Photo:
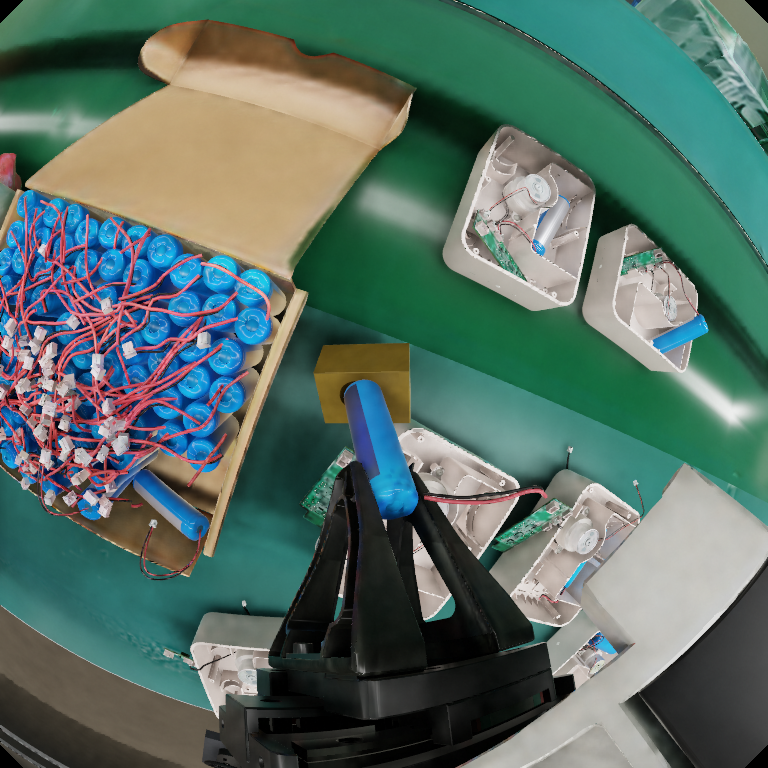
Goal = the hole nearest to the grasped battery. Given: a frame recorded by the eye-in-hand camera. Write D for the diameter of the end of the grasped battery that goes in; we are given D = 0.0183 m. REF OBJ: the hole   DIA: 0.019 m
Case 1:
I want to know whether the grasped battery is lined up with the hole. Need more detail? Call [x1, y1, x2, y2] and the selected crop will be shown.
[280, 350, 490, 560]
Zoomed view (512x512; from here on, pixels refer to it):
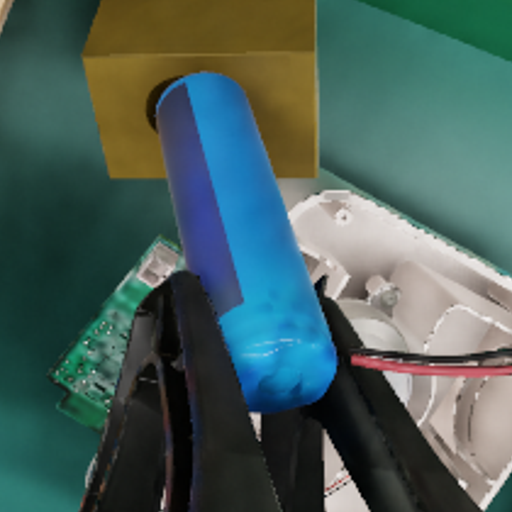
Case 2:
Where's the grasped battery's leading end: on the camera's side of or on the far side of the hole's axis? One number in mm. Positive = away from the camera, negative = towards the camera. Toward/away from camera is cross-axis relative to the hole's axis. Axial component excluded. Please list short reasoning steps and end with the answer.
Leading end at [201, 108], hole at [192, 113]
Gap along the axis ≈ 2.9 mm
Pushed straight in, it lands at [202, 99]
Its miss has a component of 15.7 px towards the camera
Scale that way ≈ 3.82 px/mm
Offset = 15.7 / 3.82 = 4.1 mm
Final answer: -4.1
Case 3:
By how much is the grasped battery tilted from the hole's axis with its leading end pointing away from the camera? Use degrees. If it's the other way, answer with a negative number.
6
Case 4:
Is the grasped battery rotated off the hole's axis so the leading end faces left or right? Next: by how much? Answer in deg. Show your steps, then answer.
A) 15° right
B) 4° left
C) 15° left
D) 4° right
Leading end at [201, 108]
50 mm back along its center line: [255, 302]
If it were straight, that would be at [167, 316]
The difference has a component of 84.1 px right
At about 6.51 px/mm, that's 84.1 / 6.51 = 12.9 mm
Its back end leans asin(12.9 / 50) = 15° that way, so its leading end points left
Final answer: C
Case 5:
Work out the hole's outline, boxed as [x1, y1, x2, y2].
[145, 76, 239, 148]
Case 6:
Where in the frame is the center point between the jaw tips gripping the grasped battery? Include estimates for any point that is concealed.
[239, 301]
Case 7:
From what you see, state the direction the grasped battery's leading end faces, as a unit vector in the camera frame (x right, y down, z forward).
[-0.21, -0.57, 0.79]
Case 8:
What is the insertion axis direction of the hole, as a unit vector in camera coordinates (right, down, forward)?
[0.06, -0.62, 0.78]
